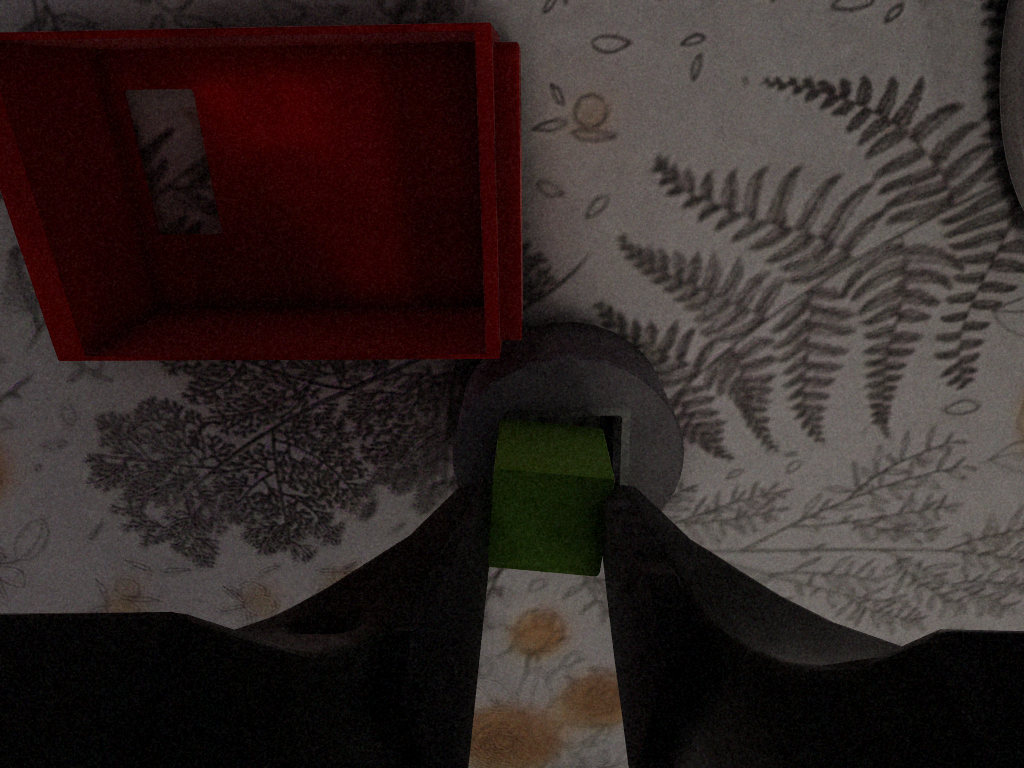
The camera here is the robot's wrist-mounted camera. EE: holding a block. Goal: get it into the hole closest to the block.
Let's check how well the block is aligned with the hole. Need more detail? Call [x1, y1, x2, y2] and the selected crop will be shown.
[430, 350, 700, 620]
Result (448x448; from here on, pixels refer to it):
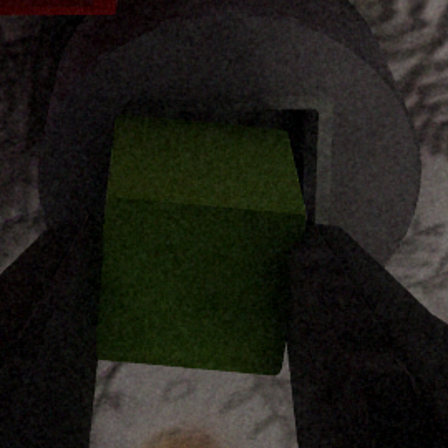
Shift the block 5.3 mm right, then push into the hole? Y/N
No. Swing the block's tail end 4° to the far side, pivoting on its leading end. Twist it 7° counterclockwise, as seen from its tail end. Then make that move, and push it straight in.
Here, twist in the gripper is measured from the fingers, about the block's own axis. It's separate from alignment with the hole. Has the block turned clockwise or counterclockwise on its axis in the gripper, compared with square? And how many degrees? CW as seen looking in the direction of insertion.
6° clockwise
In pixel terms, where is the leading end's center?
[193, 195]
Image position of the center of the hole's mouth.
[228, 188]
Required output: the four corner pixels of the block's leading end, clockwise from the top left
[116, 111], [288, 126], [266, 274], [103, 259]
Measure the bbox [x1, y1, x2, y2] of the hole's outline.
[137, 108, 318, 262]
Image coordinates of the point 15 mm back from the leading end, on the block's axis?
[195, 248]
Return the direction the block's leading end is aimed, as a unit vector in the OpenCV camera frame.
[0.03, -0.37, 0.93]
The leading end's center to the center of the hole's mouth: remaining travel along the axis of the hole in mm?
1.6 mm
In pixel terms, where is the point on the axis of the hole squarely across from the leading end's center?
[228, 193]
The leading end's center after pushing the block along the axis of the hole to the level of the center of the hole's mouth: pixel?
[193, 189]
